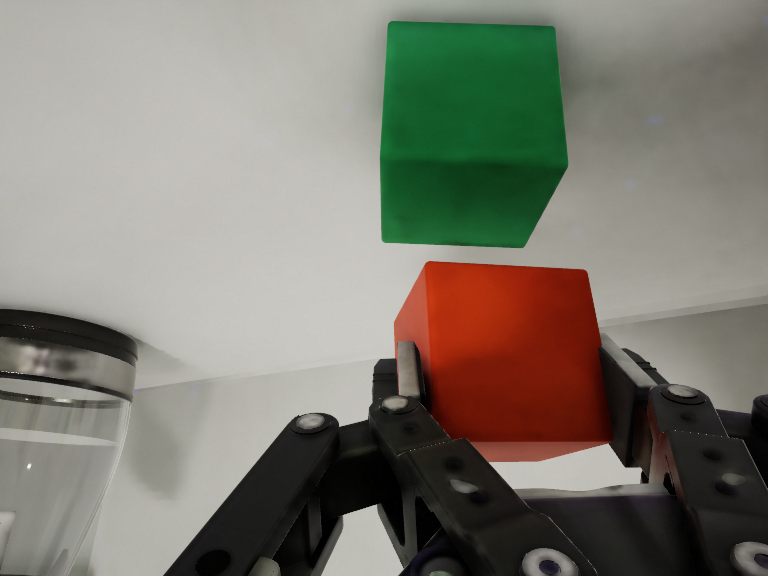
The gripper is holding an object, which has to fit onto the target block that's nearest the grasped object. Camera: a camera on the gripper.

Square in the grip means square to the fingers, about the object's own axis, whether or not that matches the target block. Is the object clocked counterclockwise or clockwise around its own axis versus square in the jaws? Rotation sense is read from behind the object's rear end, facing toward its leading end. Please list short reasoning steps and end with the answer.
Across its leading end, its midline runs from (406, 293) to (551, 299)
Square in the fingers, that would run from (405, 300) to (556, 293)
So it's rolled about 13° clockwise
Answer: Clockwise
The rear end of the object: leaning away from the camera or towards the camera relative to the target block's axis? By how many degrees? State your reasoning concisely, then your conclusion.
If it were straight, the object would be seen about 69° from end-on
It's seen about 68° from end-on
Its rear end leans 69 - 68 = 1° towards the camera, so its leading end points away from the camera
Answer: Towards, 1°
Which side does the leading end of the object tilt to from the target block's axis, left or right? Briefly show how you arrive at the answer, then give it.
Leading end at (480, 296)
30 mm back along its center line: (490, 387)
If it were straight, that would be at (482, 387)
The difference has a component of 7.8 px right
At about 3.32 px/mm, that's 7.8 / 3.32 = 2.3 mm
Its rear end leans asin(2.3 / 30) = 4° that way, so its leading end points left
Answer: Left
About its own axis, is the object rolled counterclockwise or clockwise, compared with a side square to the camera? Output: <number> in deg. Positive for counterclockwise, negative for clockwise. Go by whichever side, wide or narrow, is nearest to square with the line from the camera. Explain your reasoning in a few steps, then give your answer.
Across its leading end, its midline runs from (406, 293) to (551, 299)
Square to the camera, that would run from (406, 304) to (558, 288)
So it's rolled about 21° clockwise
Answer: -21
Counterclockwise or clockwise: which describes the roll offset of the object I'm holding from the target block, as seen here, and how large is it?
Clockwise, 10°.
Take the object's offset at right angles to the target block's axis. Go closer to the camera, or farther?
Closer.
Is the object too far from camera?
Yes
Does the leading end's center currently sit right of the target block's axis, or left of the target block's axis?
Right
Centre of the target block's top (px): (462, 211)
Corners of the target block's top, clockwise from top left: (378, 159), (571, 166), (524, 250), (380, 244)
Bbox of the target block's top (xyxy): [378, 159, 571, 250]
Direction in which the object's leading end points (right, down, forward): [-0.03, -0.91, 0.40]
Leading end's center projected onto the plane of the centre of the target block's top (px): (479, 245)
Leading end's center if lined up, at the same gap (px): (462, 267)
